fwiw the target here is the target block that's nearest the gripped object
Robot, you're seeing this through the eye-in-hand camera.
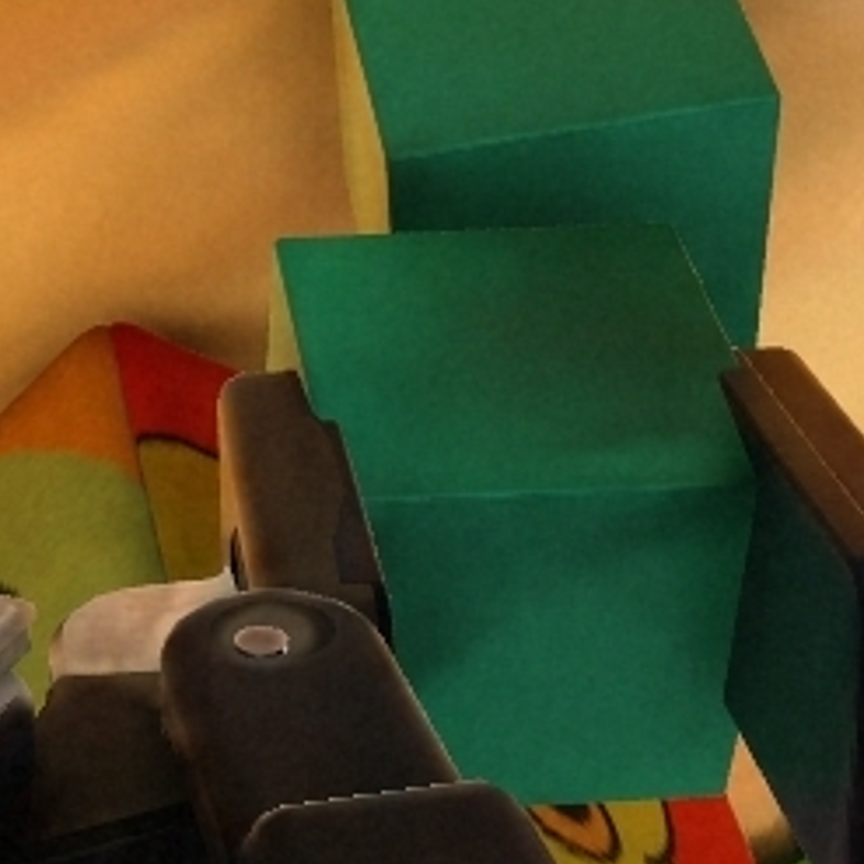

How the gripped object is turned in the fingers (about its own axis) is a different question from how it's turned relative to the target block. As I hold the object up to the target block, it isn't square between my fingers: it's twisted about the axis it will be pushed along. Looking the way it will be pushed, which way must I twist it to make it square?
Counterclockwise
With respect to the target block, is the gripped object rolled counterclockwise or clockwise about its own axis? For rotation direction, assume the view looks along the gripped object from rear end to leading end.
Clockwise
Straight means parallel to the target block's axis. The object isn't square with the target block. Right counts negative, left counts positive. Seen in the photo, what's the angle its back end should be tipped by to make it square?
2.0°
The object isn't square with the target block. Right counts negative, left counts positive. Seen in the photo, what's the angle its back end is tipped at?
-2.0°
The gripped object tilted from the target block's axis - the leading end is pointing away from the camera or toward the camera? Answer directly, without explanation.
Away
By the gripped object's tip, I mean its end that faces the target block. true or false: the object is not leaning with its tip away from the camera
false
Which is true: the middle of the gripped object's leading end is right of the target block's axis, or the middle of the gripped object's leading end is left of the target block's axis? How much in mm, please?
11.6 mm left
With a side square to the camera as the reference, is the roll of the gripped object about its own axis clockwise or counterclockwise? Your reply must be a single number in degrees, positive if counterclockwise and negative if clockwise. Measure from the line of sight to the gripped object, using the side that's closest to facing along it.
-18.4
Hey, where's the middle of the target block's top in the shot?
(581, 266)
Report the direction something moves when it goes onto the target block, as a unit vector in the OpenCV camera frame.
[-0.08, -0.71, 0.70]
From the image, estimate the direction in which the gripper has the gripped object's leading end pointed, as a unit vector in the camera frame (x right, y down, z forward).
[-0.07, -0.58, 0.81]
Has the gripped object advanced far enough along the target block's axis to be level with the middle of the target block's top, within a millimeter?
No
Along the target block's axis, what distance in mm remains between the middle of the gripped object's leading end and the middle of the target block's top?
8.3 mm
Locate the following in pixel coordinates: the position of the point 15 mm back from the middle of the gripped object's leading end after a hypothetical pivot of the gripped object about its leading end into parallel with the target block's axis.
(497, 541)
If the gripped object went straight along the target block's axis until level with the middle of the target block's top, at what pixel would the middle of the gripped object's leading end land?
(435, 306)
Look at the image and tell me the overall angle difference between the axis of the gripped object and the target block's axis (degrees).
9.5
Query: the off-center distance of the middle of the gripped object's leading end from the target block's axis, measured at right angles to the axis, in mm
11.6
